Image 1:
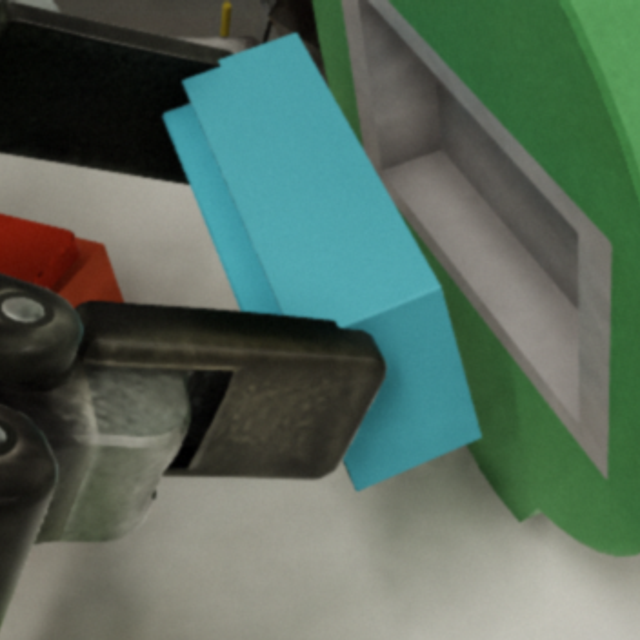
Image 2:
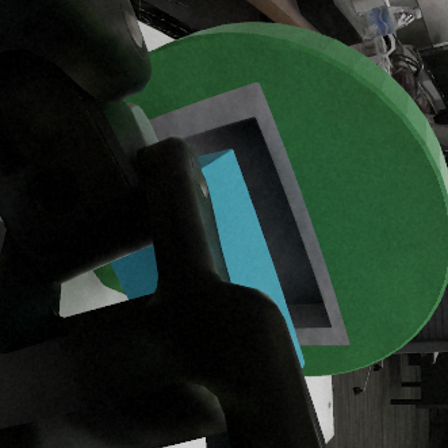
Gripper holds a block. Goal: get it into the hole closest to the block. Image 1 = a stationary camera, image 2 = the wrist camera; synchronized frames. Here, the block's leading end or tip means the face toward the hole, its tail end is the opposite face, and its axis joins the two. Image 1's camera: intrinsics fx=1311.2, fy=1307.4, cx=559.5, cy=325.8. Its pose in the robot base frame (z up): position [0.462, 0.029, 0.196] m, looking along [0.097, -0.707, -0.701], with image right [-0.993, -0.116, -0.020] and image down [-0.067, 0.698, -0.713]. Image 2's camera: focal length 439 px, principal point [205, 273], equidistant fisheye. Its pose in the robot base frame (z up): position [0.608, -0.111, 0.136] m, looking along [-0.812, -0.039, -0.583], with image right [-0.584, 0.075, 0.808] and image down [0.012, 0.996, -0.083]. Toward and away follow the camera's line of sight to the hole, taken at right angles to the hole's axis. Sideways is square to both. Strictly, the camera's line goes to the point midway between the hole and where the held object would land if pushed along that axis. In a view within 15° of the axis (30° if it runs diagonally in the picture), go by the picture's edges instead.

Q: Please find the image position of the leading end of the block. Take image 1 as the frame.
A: [385, 225]
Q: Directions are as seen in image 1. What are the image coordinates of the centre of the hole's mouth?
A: [463, 197]
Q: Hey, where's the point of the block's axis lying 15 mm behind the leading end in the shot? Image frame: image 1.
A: [290, 263]
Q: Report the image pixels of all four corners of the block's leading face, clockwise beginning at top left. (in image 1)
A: [296, 30], [441, 286], [482, 438], [345, 182]
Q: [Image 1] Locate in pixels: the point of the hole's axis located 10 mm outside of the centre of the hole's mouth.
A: [403, 219]
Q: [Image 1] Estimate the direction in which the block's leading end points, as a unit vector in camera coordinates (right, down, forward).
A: [0.90, -0.38, 0.20]
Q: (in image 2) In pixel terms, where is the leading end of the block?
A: [225, 269]
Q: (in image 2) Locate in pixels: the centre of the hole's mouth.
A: [242, 242]
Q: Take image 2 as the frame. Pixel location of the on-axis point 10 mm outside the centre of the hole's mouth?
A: [228, 262]
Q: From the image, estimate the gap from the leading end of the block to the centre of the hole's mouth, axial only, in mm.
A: 13.0
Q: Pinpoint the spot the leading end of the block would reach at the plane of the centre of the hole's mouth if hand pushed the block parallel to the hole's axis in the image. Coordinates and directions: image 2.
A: [242, 242]
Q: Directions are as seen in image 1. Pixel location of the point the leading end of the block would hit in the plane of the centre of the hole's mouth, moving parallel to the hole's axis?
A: [463, 197]
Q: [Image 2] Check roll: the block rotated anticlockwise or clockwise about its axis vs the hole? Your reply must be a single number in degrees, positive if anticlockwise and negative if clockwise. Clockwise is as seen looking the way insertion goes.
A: 0
